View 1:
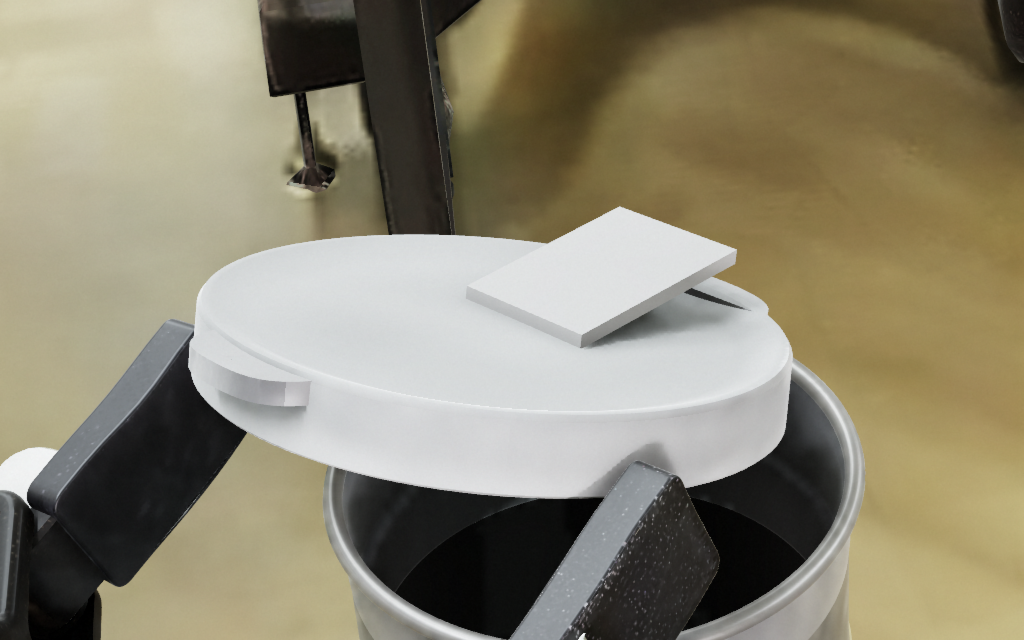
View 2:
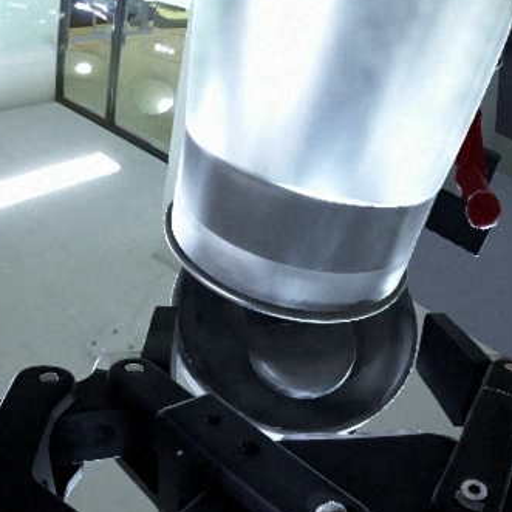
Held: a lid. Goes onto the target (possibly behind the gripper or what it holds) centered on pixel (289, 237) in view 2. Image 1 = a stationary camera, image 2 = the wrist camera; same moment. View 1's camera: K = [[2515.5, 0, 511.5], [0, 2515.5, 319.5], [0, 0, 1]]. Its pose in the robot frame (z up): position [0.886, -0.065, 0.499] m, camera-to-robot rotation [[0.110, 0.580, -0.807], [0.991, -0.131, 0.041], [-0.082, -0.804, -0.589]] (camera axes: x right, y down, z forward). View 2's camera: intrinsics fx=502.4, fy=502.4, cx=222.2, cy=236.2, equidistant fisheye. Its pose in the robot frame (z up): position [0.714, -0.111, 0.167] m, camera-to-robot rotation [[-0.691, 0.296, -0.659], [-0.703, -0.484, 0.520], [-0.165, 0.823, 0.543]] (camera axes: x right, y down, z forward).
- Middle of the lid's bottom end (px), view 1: (488, 396)
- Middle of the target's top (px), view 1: (591, 465)
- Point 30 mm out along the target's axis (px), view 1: (578, 306)
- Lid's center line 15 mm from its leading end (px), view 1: (498, 298)
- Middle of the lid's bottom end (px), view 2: (300, 309)
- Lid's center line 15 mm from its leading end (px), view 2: (291, 328)
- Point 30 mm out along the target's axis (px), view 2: (269, 304)
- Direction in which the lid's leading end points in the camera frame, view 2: [0.09, -0.57, -0.82]
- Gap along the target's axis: 0.0192 m
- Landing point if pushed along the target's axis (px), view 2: (316, 264)
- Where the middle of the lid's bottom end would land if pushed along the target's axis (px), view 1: (499, 495)

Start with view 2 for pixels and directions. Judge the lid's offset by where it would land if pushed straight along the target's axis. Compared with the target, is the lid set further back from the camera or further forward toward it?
Further forward

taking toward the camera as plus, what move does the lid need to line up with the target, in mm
-10.6 mm

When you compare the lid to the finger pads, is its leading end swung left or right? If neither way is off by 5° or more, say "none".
none

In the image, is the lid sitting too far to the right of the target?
Yes

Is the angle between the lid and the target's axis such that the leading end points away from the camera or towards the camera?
Towards

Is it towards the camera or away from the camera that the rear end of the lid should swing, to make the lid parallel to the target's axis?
Towards

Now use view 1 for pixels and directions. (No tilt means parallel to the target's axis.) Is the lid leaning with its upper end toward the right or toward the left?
Its upper end is leaning toward the right.

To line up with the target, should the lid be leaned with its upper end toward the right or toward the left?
Its upper end should be leaned toward the left.
